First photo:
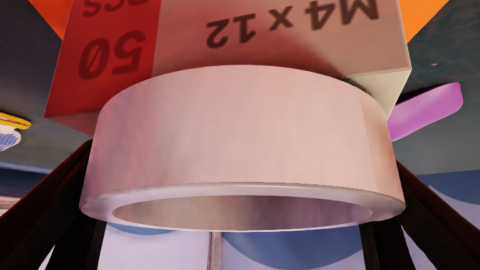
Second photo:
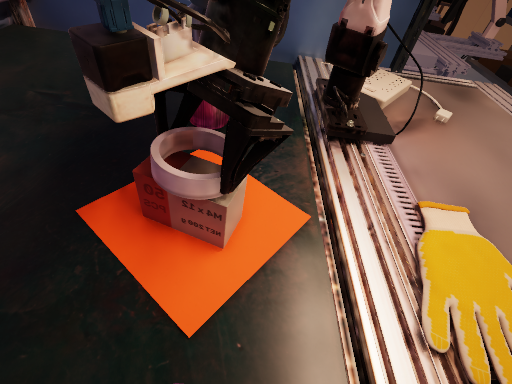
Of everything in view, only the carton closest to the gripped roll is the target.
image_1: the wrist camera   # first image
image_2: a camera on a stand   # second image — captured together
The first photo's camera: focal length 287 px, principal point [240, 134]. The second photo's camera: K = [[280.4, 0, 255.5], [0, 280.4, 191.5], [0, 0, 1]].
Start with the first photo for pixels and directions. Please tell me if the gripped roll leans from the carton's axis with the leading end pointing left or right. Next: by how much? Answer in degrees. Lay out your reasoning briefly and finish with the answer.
Leading end at [241, 144]
20 mm back along its center line: [241, 206]
If it were straight, that would be at [240, 206]
The difference has a component of 0.6 px right
At about 3.25 px/mm, that's 0.6 / 3.25 = 0.2 mm
Its back end leans asin(0.2 / 20) = 1° that way, so its leading end points left
Answer: 1° left
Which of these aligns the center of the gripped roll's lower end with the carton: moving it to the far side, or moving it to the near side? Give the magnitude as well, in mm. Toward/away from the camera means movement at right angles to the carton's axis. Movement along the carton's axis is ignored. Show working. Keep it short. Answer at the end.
The first photo: leading end at [241, 144], carton at [225, 130]
The second photo: leading end at [197, 169], carton at [191, 172]
Let g be the gap along the axis, d the offset away from the first photo's camera, and s the offset to the right in the first photo
s ≈ 5.7 mm
In the first photo it looks 4.6 mm out along the axis: 0.94 g + 0.33 d - 0.01 s = 4.6
In the second photo it looks 5.5 mm across the axis (right is positive): -0.77 d + 0.64 s = 5.5
Solving: g = 5.8 mm, d = -2.4 mm
Answer: 2.4 mm to the far side
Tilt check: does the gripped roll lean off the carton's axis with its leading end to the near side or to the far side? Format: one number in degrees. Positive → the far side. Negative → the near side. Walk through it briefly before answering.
If it were straight, the gripped roll would be seen about 73° from end-on
It's seen about 69° from end-on
Its back end leans 73 - 69 = 4° to the near side, so its leading end points to the far side
Answer: 4
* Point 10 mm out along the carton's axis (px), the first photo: [224, 158]
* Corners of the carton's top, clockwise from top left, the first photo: [39, 117], [415, 69], [379, 141], [141, 157]
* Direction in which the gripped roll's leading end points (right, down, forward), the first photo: [0.00, -0.92, 0.40]
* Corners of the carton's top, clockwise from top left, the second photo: [131, 170], [162, 143], [248, 174], [227, 207]
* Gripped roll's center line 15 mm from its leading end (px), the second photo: [198, 157]
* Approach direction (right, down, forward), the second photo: [-0.13, 0.70, 0.70]
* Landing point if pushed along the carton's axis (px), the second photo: [197, 174]
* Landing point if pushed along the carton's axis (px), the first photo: [241, 128]
